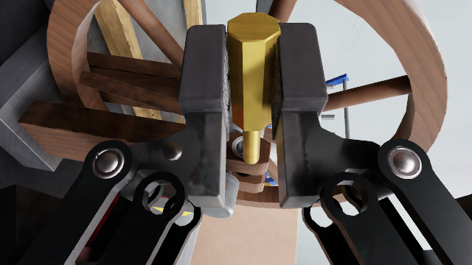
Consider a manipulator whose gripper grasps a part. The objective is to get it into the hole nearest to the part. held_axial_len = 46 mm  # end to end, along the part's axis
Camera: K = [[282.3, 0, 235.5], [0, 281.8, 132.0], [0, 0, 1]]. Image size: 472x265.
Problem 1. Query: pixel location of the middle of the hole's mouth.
(245, 147)
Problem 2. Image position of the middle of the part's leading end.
(251, 158)
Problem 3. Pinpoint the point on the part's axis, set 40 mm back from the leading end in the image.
(253, 52)
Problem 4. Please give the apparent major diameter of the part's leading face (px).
16 px
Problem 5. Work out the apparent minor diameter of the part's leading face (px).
13 px
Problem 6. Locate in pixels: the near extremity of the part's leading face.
(250, 165)
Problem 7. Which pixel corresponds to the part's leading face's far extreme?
(251, 152)
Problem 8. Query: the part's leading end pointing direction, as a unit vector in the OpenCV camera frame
[0.03, 0.62, 0.78]
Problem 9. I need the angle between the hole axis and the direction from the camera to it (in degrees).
34°
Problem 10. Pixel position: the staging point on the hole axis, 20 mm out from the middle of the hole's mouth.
(246, 105)
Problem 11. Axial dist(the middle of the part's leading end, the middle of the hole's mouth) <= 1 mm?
Yes
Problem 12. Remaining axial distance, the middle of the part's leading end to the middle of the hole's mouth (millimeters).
0 mm
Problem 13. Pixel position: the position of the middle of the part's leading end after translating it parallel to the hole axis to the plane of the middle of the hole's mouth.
(251, 159)
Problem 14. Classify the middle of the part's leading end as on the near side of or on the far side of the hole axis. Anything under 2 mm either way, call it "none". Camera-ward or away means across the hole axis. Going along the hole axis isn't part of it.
Near side
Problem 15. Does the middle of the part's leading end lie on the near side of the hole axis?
Yes
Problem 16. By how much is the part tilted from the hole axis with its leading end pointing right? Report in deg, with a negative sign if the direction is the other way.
1
